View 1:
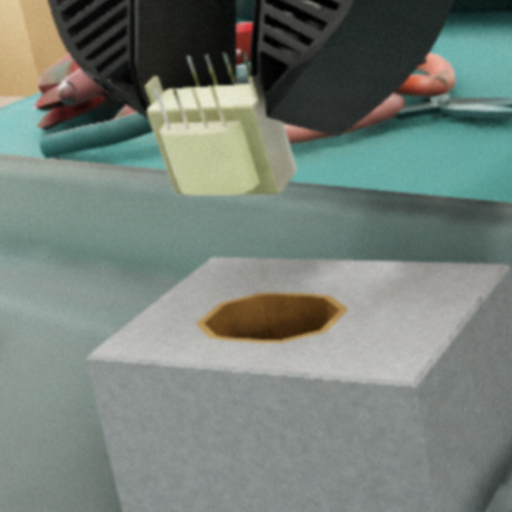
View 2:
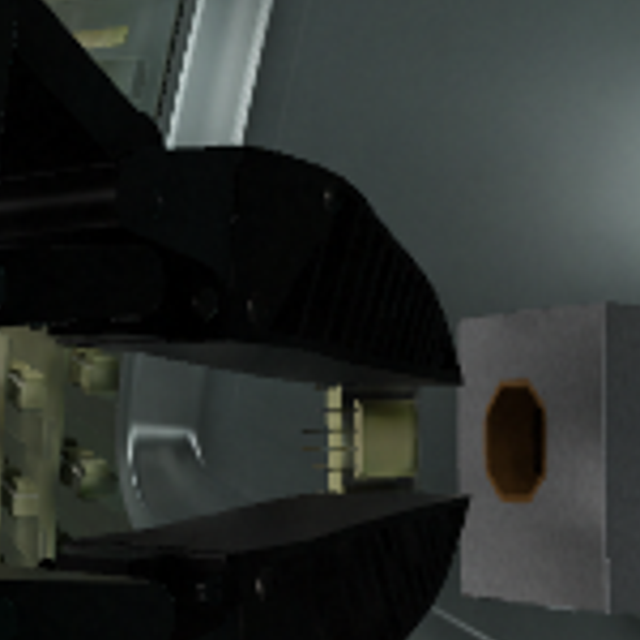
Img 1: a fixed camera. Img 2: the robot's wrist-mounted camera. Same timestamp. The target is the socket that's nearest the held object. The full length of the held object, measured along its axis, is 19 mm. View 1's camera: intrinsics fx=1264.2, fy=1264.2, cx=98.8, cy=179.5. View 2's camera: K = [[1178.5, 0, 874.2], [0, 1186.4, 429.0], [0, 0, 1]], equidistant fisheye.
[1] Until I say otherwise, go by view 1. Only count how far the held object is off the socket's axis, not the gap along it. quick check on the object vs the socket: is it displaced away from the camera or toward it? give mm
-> toward the camera, 1.0 mm
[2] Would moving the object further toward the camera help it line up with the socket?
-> No
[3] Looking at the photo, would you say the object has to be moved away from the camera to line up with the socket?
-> Yes
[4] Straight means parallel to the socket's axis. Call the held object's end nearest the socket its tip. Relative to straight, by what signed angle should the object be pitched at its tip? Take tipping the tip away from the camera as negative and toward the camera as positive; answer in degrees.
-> +11°
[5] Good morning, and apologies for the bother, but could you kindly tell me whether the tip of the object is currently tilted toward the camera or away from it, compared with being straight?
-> Away
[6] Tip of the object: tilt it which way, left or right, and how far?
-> 6° to the left
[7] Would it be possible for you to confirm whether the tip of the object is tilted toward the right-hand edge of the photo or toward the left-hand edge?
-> It is tilted toward the right-hand edge.
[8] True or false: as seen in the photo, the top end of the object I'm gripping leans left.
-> True
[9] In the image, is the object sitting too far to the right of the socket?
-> No
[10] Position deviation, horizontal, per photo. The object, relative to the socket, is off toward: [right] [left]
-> Left
